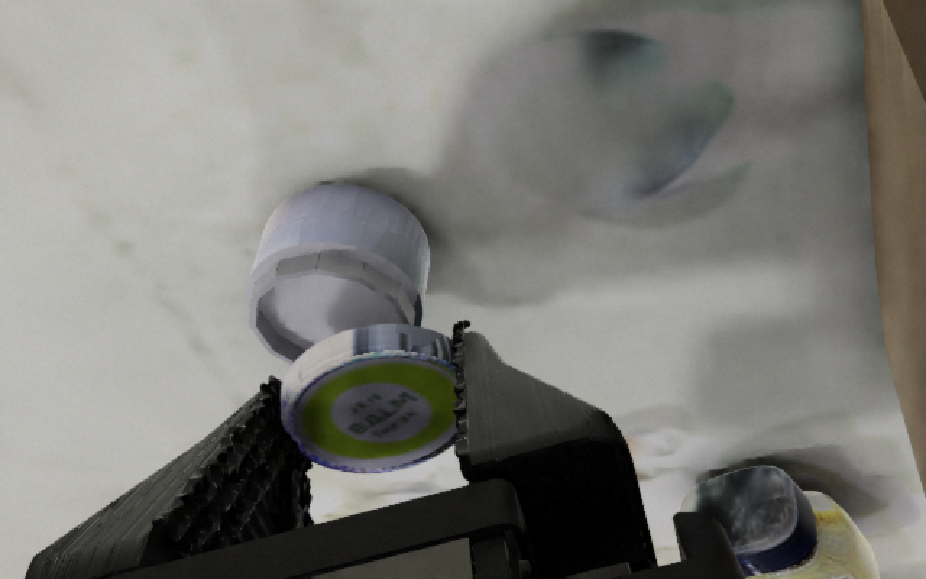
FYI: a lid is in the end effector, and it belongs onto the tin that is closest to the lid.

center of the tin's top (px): (330, 327)
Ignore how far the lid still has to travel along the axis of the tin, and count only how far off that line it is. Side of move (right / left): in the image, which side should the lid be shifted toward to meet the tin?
Left
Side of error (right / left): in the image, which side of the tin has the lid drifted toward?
Right
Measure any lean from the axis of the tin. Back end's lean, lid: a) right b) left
a
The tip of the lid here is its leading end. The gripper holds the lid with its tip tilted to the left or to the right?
The tip is tilted to the left.
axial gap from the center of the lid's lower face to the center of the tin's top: 12.2 mm
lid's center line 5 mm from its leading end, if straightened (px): (376, 410)
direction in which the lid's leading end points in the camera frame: [-0.13, -0.71, 0.69]
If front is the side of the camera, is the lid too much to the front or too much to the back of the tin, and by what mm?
Too much to the back, 2.6 mm.
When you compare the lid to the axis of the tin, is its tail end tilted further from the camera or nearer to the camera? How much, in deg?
4 deg nearer
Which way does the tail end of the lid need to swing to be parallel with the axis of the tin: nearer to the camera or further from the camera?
further
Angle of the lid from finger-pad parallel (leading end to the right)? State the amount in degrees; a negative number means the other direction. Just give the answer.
0
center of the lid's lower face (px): (379, 391)
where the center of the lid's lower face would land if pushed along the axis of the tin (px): (387, 346)
